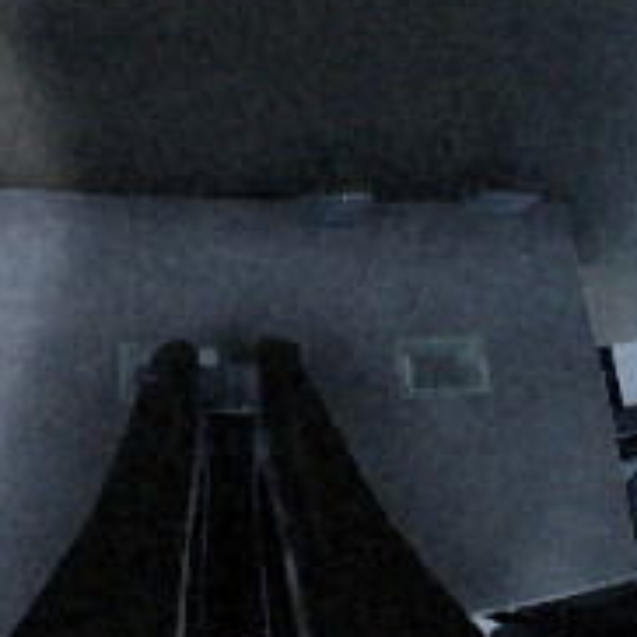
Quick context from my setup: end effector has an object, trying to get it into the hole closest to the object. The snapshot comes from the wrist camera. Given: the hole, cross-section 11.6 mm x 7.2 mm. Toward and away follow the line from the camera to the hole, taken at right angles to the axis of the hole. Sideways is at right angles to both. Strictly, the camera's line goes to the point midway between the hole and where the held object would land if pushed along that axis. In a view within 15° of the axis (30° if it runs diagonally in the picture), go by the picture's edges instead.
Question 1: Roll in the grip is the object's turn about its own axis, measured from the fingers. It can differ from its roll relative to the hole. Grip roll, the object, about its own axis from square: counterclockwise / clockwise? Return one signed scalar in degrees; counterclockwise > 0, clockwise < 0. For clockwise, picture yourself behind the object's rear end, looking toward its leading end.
-2.3
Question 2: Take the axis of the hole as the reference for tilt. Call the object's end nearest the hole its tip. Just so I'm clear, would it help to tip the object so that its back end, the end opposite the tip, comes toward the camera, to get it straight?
No
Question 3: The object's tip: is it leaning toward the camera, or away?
away
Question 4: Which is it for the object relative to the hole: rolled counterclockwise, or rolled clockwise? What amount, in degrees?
clockwise, 2.2°
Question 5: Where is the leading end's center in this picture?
[225, 390]
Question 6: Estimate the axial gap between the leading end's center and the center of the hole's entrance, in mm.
3.5 mm
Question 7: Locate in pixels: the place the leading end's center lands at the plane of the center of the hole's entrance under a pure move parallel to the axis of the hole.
[221, 396]
